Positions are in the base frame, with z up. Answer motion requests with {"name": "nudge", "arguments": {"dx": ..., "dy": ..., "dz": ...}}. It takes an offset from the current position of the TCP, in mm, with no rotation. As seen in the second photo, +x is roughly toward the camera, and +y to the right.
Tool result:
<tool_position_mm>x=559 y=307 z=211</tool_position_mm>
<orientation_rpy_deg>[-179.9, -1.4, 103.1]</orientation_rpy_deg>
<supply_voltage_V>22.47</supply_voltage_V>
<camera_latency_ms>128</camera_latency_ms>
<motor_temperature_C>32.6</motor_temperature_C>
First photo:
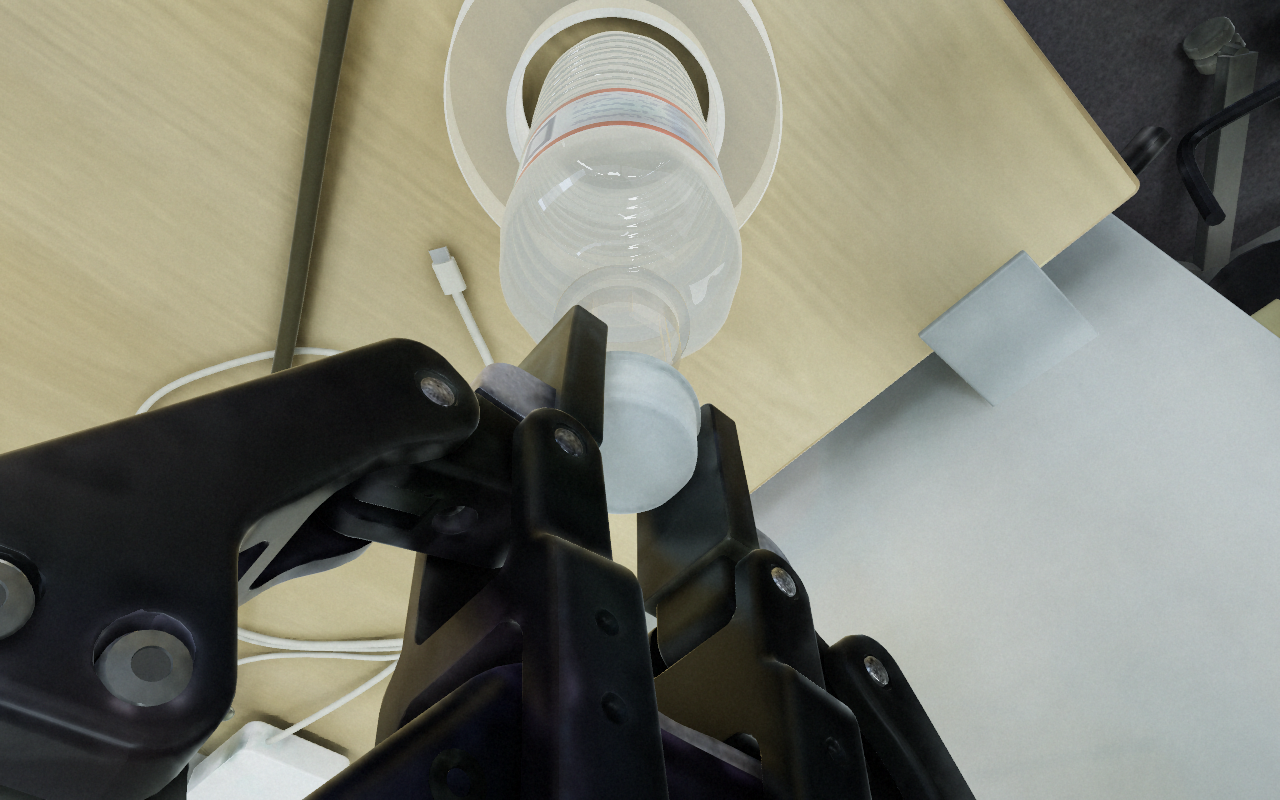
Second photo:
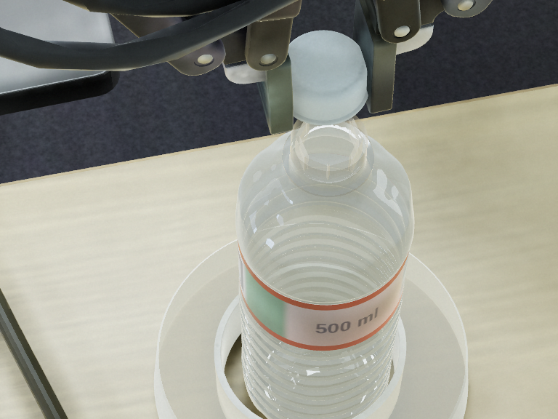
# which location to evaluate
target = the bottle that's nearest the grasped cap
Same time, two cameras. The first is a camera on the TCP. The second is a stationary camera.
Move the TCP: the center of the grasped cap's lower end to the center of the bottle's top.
{"name": "nudge", "arguments": {"dx": 2, "dy": 3, "dz": -26}}
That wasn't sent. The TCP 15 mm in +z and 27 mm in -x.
{"name": "nudge", "arguments": {"dx": -27, "dy": 0, "dz": 15}}
